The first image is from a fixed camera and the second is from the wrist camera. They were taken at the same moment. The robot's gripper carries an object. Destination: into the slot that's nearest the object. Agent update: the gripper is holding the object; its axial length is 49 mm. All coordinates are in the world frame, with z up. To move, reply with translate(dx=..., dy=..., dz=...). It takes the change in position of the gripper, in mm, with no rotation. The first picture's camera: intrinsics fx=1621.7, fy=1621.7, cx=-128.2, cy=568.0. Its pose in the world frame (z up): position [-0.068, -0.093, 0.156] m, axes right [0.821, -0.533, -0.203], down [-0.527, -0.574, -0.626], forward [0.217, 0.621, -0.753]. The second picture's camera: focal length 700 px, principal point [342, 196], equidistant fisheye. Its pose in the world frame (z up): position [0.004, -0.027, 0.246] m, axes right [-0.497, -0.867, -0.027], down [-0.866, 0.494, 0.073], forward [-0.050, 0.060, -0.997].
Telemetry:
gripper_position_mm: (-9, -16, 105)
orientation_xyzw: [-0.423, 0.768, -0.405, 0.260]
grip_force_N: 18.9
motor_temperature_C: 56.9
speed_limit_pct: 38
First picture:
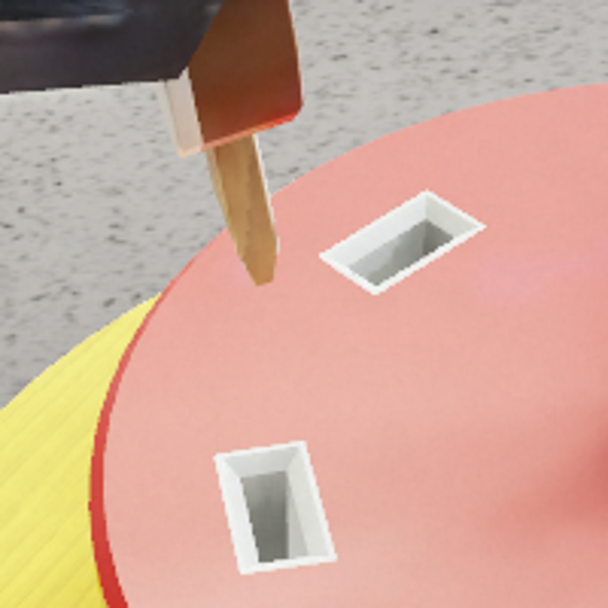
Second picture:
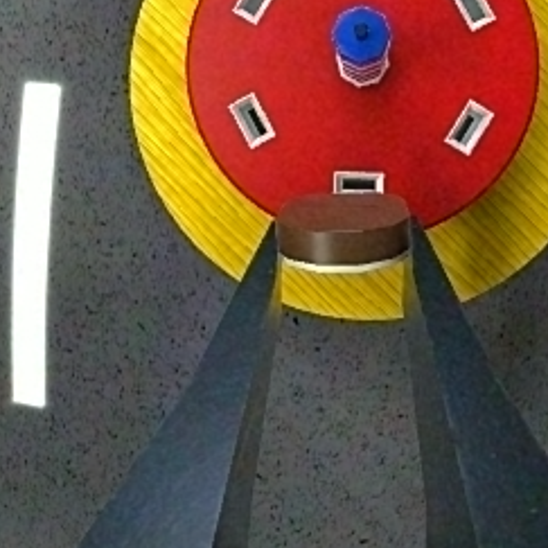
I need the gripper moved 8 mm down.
translate(dx=0, dy=0, dz=-8)
